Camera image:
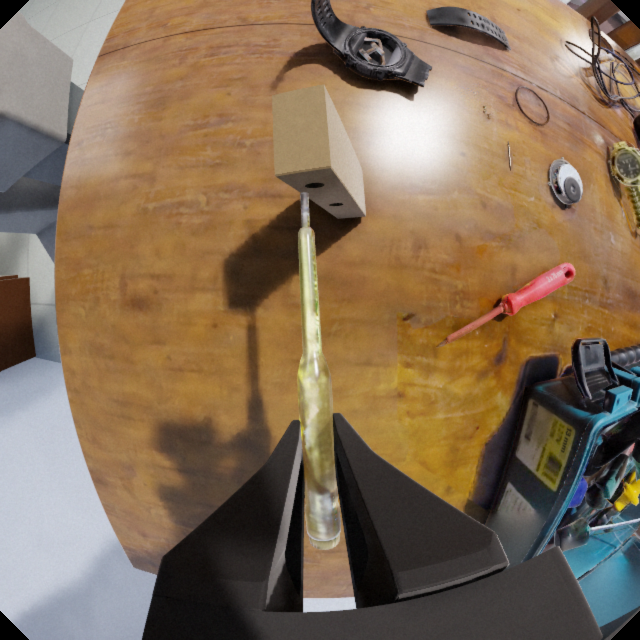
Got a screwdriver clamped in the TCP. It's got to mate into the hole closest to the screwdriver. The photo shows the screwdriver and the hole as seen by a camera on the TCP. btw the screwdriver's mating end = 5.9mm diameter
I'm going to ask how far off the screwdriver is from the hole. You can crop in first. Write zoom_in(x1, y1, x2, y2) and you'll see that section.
zoom_in(240, 160, 360, 280)
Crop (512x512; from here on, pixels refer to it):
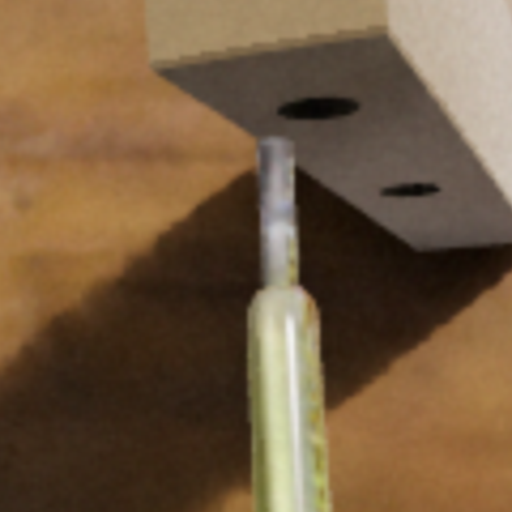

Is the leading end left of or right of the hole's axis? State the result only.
left

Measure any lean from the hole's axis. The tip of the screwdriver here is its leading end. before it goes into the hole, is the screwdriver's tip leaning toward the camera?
no

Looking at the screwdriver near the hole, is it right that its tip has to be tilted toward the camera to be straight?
Yes
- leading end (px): [274, 140]
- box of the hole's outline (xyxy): [276, 97, 360, 119]
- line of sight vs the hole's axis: 74.4°
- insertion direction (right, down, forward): [-0.06, -0.98, -0.18]
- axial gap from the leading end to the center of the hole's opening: 2 mm
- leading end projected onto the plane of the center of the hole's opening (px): [272, 116]
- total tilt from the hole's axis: 8.7°
